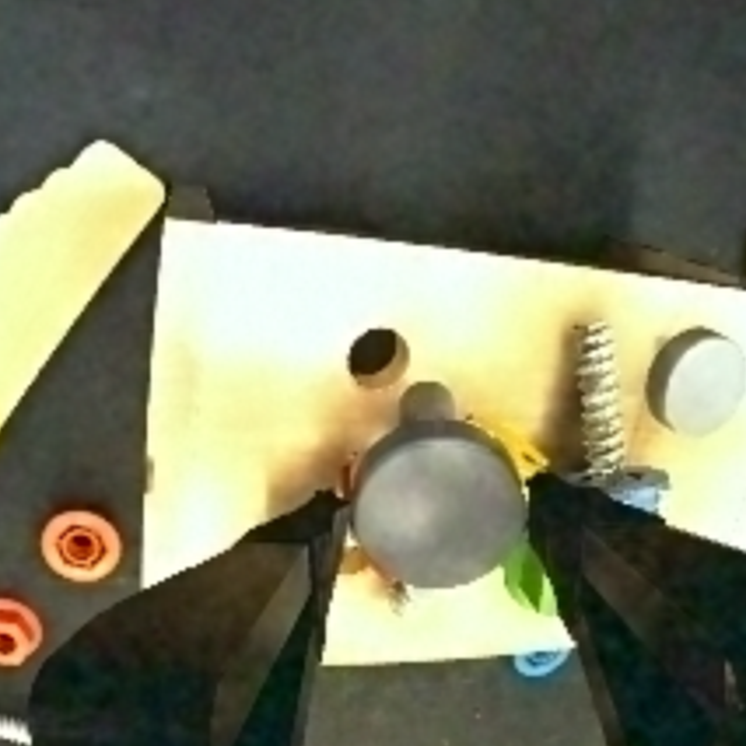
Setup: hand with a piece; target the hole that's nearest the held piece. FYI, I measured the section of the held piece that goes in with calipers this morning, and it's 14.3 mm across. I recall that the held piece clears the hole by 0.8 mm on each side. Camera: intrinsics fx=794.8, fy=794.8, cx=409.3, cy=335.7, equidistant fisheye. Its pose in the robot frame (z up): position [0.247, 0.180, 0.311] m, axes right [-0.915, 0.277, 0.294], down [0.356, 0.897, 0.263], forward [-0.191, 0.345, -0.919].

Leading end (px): (427, 406)
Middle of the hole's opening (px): (379, 358)
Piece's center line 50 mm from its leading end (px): (438, 507)
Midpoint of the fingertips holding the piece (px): (437, 500)
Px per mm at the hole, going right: 3.9
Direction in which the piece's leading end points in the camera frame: [-0.02, -0.30, 0.96]
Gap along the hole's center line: 11.3 mm
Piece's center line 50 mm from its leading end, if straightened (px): (509, 496)
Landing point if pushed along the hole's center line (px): (413, 391)
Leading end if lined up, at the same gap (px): (391, 372)

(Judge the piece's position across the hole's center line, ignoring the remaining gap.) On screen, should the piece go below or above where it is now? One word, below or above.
above

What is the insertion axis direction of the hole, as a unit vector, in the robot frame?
[0.00, 0.00, -1.00]

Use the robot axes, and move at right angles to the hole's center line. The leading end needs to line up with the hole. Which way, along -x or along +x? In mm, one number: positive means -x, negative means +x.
-5.8

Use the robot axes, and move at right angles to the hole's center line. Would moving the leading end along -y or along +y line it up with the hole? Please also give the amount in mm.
-y, 12.0 mm
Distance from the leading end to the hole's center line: 13.3 mm
